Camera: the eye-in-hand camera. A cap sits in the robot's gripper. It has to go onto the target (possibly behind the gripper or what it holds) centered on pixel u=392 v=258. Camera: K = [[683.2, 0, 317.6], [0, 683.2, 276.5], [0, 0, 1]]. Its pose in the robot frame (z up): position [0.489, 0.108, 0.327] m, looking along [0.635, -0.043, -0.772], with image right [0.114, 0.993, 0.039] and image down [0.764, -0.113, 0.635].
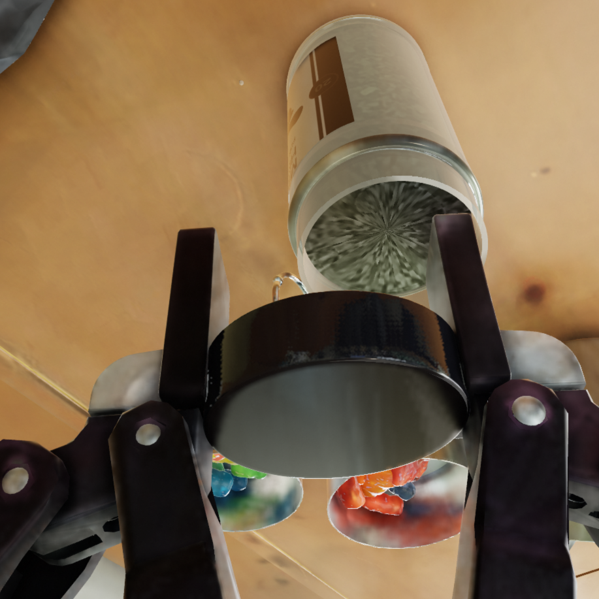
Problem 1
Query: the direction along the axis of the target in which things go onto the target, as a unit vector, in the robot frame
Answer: [0.00, 0.00, -1.00]
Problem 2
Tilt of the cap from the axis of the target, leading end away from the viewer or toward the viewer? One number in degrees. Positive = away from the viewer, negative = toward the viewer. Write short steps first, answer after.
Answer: If it were straight, the cap would be seen about 47° from end-on
It's seen about 60° from end-on
Its tail end leans 60 - 47 = 13° away from the viewer, so its leading end points toward the viewer
=> -13
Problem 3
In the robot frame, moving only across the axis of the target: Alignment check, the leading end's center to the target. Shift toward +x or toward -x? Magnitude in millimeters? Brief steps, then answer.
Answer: Move to the right ≈ 14.3 mm, along [-0.03, 1.00, 0.00]
Move away from the viewer ≈ 1.0 mm, along [1.00, 0.03, 0.00]
x: 14.3 × -0.03 + 1.0 × 1.0 = 0.6 mm
=> +x, 0.6 mm
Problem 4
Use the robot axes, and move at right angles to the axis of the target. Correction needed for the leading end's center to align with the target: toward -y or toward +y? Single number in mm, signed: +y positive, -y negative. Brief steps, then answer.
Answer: Move to the right ≈ 14.3 mm, along [-0.03, 1.00, 0.00]
Move away from the viewer ≈ 1.0 mm, along [1.00, 0.03, 0.00]
y: 14.3 × 1.0 + 1.0 × 0.03 = 14.3 mm
=> 14.3
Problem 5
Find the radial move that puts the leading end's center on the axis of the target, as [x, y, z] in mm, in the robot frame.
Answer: [0.6, 14.3, 0.0]
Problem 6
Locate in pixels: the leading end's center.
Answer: (332, 364)
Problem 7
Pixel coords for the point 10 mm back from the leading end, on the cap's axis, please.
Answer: (336, 415)
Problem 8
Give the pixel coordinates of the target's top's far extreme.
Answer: (399, 326)
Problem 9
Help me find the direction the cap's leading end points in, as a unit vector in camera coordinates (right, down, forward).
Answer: [-0.06, -0.79, 0.61]
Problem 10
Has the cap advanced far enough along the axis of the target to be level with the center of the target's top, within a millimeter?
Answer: no
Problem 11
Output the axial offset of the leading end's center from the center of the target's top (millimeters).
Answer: 28.9 mm
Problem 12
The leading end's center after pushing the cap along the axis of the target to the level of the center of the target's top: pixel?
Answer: (324, 263)
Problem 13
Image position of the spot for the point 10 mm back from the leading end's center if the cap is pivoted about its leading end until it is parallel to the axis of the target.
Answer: (335, 408)
